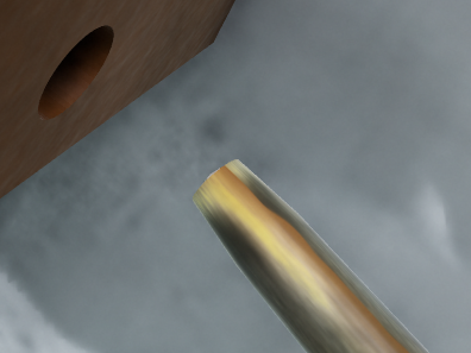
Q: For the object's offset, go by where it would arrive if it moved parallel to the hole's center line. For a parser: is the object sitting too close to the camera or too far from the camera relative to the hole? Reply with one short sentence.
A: It is too far from the camera.

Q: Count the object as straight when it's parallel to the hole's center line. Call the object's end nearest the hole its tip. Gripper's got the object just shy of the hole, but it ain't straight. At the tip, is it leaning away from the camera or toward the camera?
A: Away

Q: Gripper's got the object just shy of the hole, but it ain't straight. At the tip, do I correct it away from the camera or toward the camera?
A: Toward

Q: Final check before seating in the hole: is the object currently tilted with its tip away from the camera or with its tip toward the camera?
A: It is tilted with its tip 5.2° away from the camera.

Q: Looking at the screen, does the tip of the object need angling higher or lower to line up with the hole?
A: Lower

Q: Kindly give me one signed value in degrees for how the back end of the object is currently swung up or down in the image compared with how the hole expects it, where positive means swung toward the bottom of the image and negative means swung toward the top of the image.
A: +12.5°

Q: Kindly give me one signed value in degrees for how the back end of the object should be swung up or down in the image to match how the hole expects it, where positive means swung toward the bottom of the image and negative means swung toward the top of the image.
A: -12.5°
